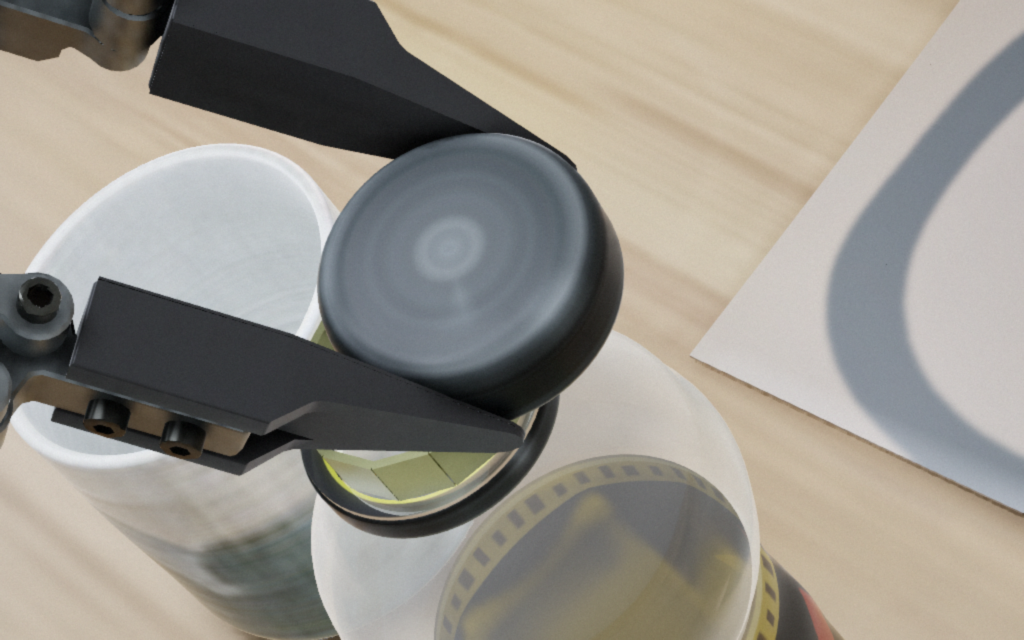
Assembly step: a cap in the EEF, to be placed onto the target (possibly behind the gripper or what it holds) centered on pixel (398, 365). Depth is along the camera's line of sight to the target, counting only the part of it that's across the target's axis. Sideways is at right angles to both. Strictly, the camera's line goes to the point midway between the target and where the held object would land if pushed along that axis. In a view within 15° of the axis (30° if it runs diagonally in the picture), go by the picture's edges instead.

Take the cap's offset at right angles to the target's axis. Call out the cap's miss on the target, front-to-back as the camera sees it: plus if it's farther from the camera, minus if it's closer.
-20 mm

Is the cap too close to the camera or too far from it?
Too close

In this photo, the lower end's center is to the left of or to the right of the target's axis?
Right

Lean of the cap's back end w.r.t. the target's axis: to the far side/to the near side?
Near side

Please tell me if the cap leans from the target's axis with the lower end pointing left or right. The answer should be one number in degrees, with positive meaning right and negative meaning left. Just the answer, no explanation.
-2

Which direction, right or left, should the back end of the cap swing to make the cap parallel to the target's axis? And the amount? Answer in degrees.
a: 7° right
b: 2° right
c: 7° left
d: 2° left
d
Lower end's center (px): (481, 297)
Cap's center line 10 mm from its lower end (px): (457, 261)
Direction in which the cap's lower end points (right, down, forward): [0.31, 0.48, 0.82]
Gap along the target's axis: 23 mm
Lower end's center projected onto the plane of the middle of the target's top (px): (545, 382)
